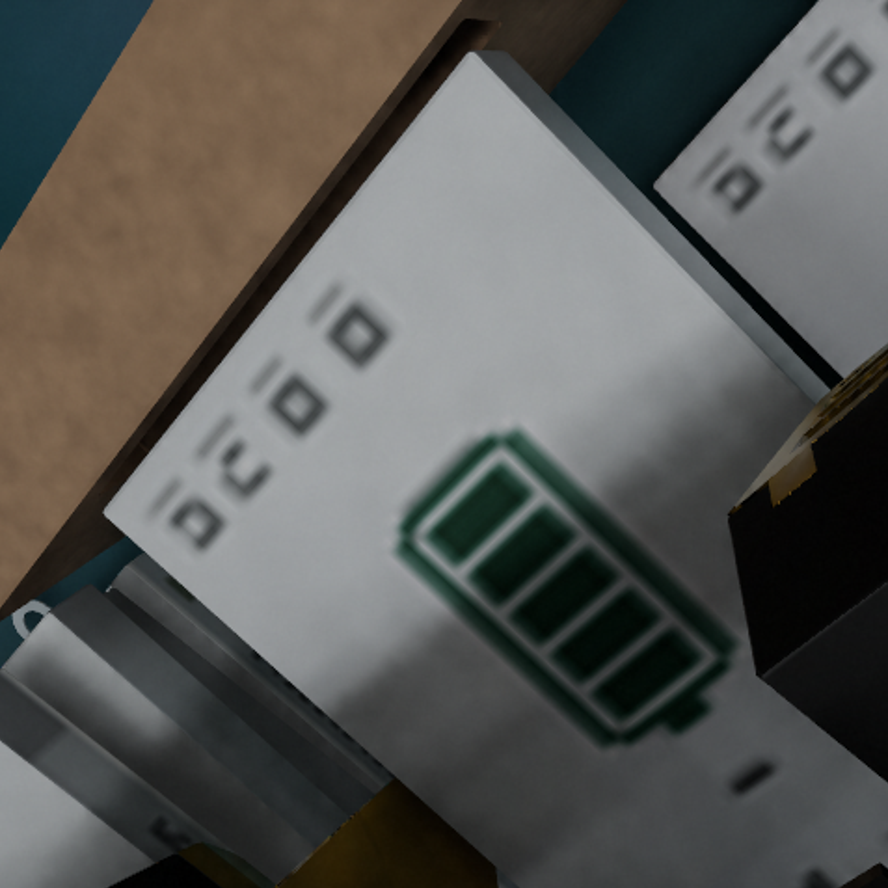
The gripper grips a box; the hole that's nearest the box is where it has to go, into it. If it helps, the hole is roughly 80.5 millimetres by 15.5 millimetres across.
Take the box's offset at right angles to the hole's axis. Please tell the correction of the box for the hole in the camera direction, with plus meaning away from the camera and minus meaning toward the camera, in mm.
+4.4 mm

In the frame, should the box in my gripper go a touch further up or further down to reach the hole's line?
up

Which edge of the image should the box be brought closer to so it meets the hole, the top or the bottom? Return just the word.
top

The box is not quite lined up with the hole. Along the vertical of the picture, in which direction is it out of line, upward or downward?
Downward
